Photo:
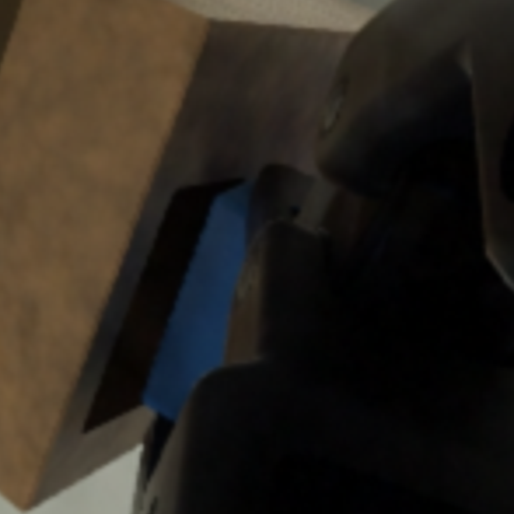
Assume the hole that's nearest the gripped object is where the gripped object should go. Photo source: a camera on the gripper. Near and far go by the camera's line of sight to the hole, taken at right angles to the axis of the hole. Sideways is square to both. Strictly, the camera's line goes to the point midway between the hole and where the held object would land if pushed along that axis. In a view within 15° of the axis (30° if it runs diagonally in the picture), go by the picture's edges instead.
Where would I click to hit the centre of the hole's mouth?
(167, 300)
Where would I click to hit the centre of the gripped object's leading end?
(202, 283)
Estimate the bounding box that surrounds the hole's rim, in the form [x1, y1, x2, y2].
[78, 174, 249, 438]
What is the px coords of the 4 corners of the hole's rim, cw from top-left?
(172, 189), (249, 174), (163, 393), (78, 438)
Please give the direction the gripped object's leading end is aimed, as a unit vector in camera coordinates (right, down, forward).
[-0.83, -0.41, 0.38]
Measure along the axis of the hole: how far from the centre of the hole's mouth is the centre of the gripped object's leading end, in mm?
2.3 mm
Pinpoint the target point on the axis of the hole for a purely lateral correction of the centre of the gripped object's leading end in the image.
(180, 309)
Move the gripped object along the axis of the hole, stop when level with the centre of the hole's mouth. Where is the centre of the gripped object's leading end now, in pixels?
(189, 274)
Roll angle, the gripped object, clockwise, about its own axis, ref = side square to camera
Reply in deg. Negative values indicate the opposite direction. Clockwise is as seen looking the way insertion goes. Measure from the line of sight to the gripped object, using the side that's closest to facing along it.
-29.0
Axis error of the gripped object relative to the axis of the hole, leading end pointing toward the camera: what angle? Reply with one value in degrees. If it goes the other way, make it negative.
4.3
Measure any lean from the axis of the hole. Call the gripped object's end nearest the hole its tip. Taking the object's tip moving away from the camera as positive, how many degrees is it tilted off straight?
-4.3°
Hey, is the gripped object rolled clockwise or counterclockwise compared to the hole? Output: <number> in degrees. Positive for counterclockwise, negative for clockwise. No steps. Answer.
4.6
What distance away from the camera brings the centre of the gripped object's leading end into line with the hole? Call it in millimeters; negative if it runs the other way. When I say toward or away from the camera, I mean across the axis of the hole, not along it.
-1.7
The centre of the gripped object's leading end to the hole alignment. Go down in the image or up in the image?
Down
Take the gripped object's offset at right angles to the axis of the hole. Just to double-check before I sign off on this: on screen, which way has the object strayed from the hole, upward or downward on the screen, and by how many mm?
Upward, 4.6 mm
